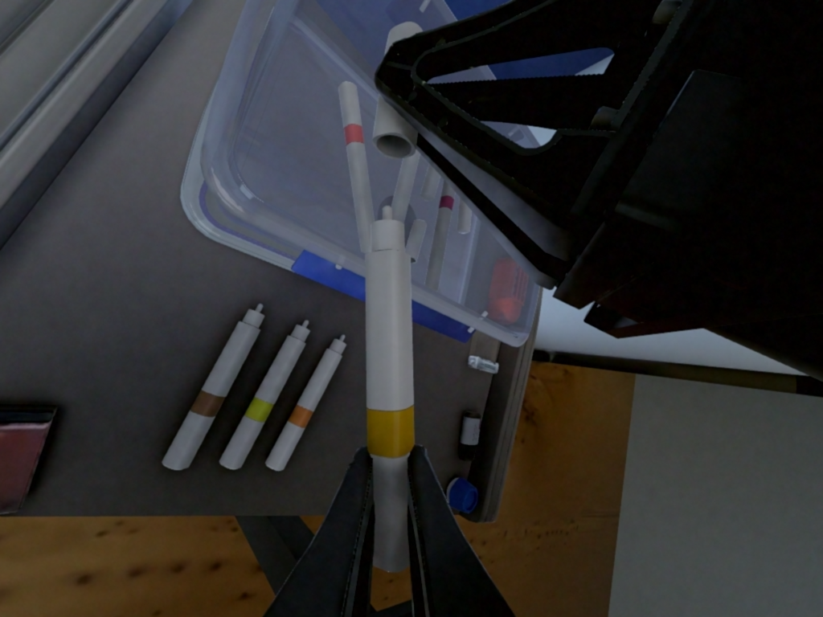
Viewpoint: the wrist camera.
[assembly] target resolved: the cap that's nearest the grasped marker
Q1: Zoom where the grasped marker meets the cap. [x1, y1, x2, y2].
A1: [230, 80, 510, 360]
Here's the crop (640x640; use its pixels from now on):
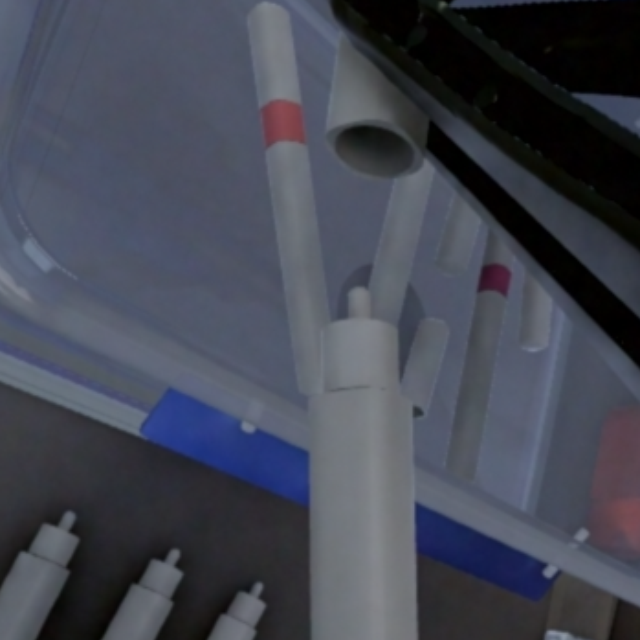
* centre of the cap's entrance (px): (374,151)
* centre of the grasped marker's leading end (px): (358,287)
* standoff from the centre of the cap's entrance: 19 mm
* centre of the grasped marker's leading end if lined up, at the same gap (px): (356,284)
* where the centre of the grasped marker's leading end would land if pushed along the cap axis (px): (377,155)
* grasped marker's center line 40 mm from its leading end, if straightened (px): (318,582)
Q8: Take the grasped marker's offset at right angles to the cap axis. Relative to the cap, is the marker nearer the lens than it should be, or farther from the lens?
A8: Farther
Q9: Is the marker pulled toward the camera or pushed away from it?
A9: pushed
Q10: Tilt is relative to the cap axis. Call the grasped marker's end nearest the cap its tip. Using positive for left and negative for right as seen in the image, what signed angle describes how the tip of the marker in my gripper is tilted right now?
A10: 8°
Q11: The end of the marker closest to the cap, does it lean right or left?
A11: It leans left.
